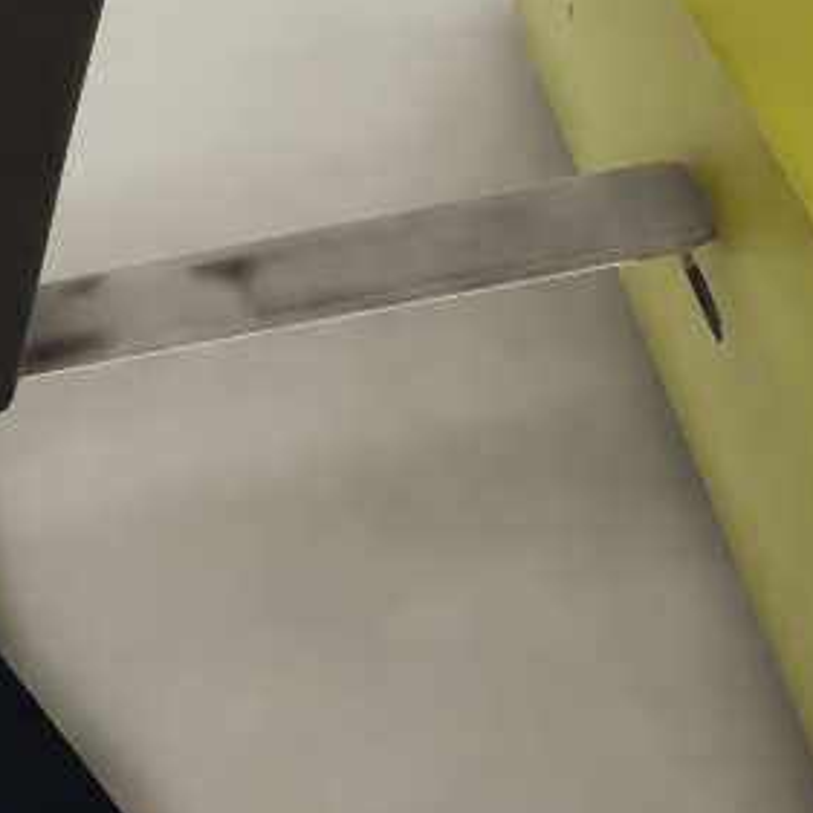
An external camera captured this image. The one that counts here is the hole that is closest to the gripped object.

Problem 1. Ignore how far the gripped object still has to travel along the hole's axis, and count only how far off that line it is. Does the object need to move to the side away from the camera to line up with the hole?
Yes
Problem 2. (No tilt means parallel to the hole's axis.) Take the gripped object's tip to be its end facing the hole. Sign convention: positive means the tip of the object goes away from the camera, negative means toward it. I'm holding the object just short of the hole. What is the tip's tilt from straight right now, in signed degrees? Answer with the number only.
-2.7
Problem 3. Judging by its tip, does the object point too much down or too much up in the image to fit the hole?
up
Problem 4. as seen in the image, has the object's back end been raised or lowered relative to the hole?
it's been lowered.
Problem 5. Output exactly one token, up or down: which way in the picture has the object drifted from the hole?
up
